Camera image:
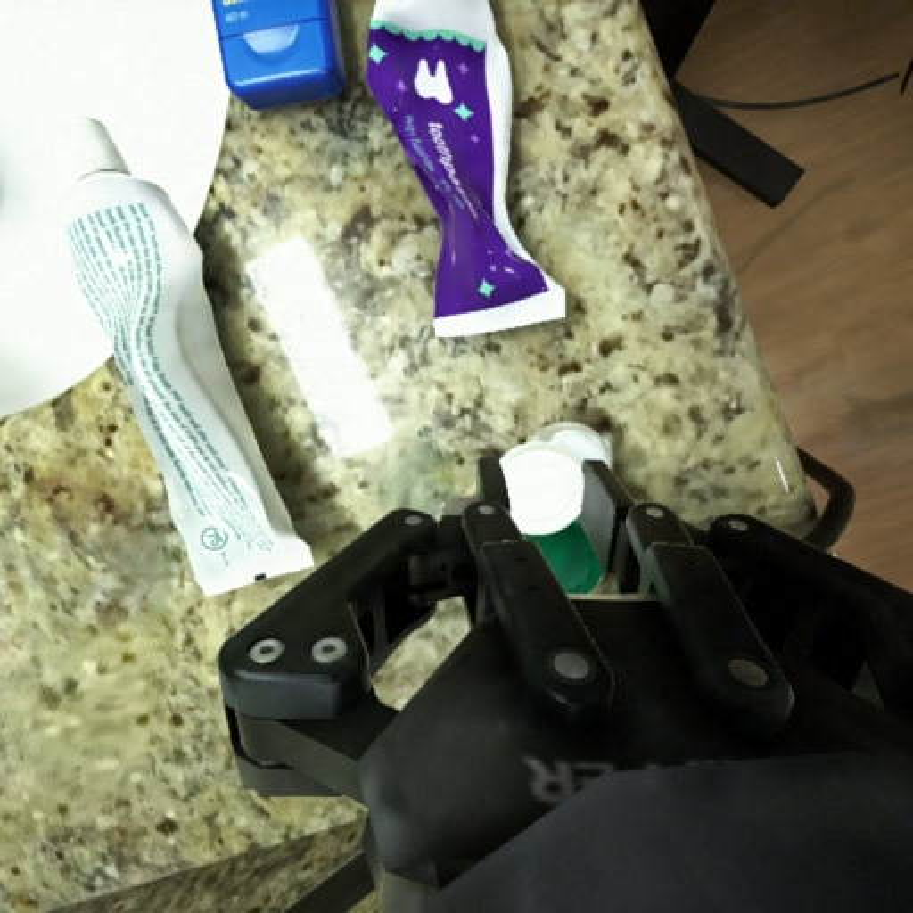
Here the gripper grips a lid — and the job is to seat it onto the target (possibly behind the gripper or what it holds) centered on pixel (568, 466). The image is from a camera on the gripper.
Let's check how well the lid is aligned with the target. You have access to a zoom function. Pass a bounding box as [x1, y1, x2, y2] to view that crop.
[420, 390, 660, 630]
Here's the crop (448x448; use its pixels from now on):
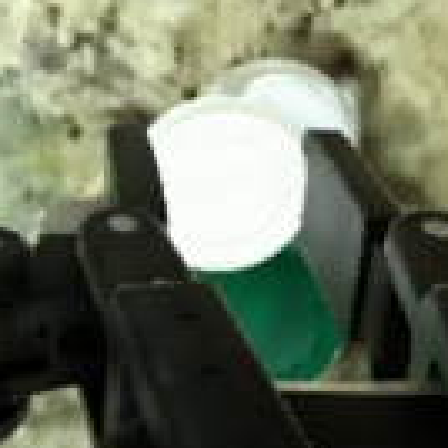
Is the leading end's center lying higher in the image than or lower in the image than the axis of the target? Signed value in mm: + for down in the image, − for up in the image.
4.7
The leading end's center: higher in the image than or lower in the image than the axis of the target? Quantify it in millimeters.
lower, 4.7 mm
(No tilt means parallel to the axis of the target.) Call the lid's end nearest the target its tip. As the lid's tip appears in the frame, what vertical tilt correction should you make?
Tip tilted down
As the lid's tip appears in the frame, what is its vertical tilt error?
Tip tilted up
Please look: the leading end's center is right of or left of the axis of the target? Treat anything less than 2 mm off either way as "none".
left
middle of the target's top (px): (277, 142)
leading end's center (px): (217, 177)
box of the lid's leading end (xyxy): [131, 95, 303, 253]
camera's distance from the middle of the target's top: 18.5 cm
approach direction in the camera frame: [0.10, -0.17, 0.98]
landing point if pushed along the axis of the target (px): (214, 165)
